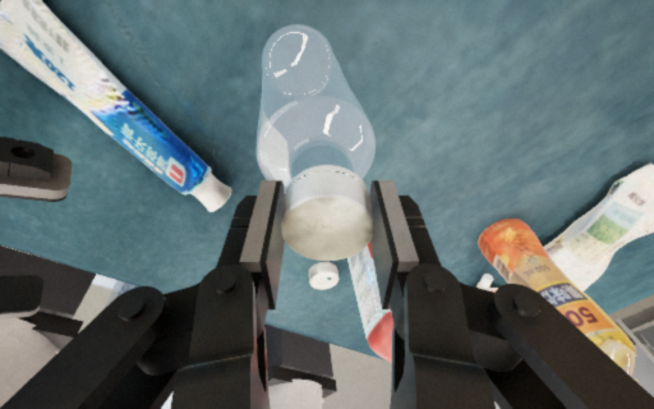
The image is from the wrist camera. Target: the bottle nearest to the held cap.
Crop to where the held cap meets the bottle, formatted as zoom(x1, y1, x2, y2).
zoom(260, 120, 400, 260)
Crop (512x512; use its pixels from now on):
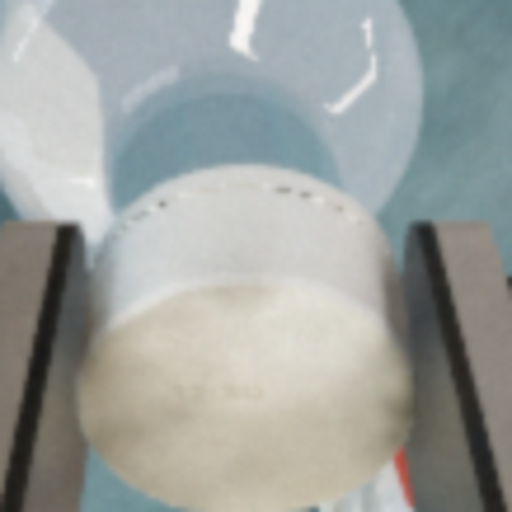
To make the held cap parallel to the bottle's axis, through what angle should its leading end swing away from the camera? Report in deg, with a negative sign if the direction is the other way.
0
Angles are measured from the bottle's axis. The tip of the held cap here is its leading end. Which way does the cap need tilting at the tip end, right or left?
Left
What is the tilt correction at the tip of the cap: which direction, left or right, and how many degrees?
Left, 7°
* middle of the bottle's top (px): (235, 257)
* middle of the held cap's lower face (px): (244, 291)
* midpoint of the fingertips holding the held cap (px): (246, 339)
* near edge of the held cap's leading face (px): (220, 164)
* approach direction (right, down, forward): [-0.12, -0.64, 0.76]
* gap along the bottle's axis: 5.9 mm
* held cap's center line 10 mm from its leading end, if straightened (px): (257, 356)
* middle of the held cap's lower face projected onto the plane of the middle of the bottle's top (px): (237, 256)
